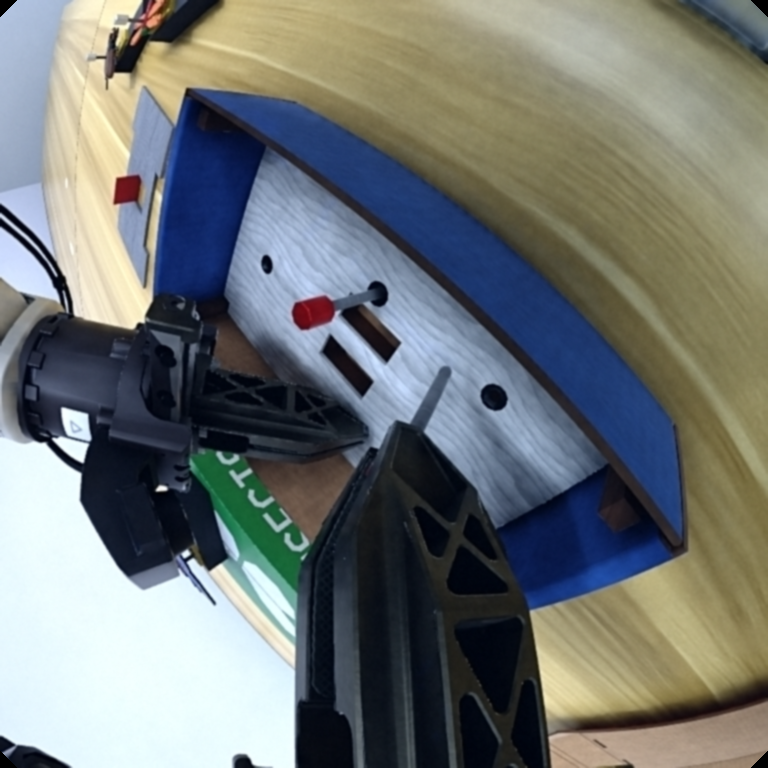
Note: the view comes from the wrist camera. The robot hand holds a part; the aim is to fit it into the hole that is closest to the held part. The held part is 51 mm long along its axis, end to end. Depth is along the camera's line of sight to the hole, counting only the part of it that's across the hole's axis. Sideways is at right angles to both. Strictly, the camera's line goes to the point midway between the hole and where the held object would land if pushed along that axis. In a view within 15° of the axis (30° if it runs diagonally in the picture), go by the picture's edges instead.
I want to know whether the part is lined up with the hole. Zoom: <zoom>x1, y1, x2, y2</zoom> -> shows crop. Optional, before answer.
<zoom>370, 260, 550, 440</zoom>
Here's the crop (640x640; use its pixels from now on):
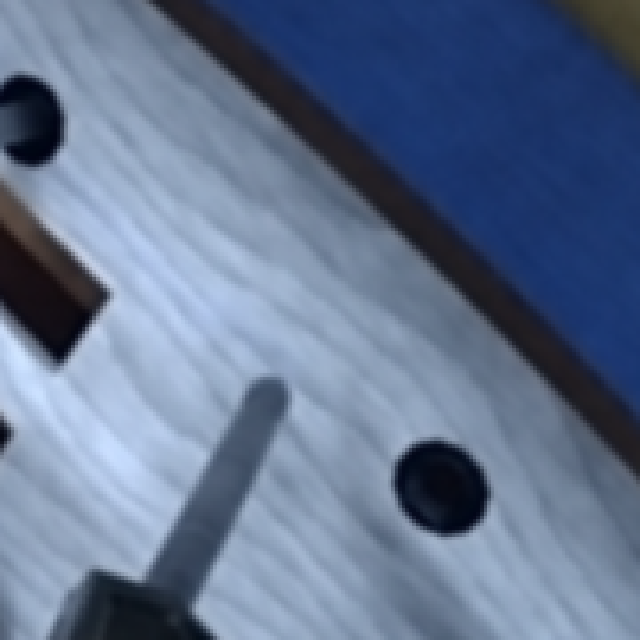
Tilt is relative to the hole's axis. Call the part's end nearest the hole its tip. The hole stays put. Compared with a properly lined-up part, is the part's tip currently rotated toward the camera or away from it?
The tip is rotated 5° away from the camera.
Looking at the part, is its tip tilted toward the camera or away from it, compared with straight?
away
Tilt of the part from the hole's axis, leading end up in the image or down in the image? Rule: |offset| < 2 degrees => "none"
Up
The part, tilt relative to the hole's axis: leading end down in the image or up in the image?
Up
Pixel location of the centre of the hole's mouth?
(440, 488)
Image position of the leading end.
(276, 382)
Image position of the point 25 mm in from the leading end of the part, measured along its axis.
(195, 542)
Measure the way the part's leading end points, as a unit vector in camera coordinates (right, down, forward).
[0.37, -0.49, 0.79]
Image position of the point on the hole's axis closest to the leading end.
(381, 552)
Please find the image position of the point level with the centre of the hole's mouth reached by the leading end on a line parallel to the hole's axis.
(345, 334)
